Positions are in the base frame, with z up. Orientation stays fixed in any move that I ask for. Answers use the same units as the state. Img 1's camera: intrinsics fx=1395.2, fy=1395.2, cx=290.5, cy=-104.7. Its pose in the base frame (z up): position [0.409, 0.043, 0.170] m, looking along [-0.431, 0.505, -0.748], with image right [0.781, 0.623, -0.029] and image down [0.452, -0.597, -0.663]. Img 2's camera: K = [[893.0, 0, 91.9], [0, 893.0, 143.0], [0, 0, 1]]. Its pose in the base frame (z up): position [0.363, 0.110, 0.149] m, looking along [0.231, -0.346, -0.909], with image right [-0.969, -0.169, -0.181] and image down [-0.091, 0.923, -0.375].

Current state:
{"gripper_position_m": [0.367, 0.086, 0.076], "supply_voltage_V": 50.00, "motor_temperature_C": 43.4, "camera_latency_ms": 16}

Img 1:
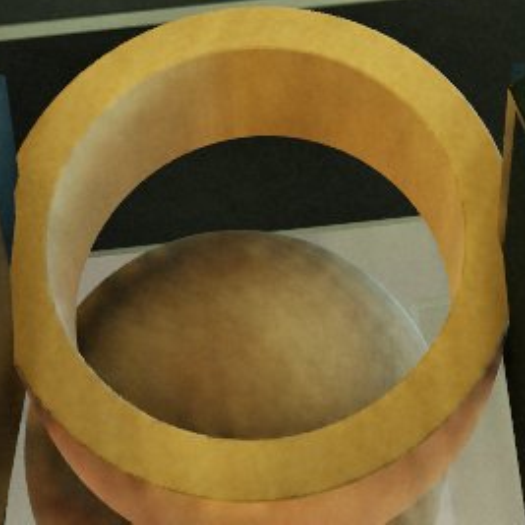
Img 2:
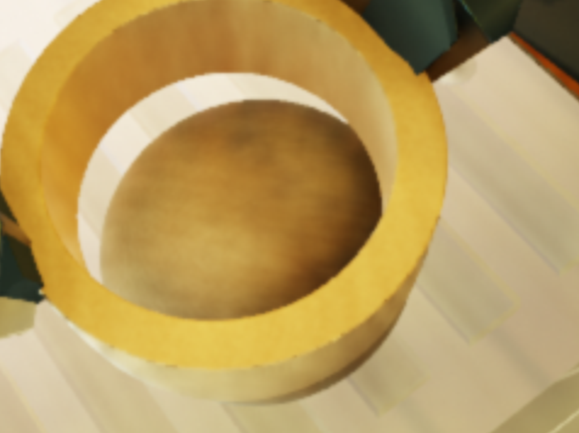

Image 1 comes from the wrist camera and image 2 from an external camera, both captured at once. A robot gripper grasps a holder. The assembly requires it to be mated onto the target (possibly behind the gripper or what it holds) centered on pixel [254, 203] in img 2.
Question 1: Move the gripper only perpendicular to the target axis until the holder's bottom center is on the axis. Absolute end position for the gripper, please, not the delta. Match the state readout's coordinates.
[0.364, 0.083, 0.076]
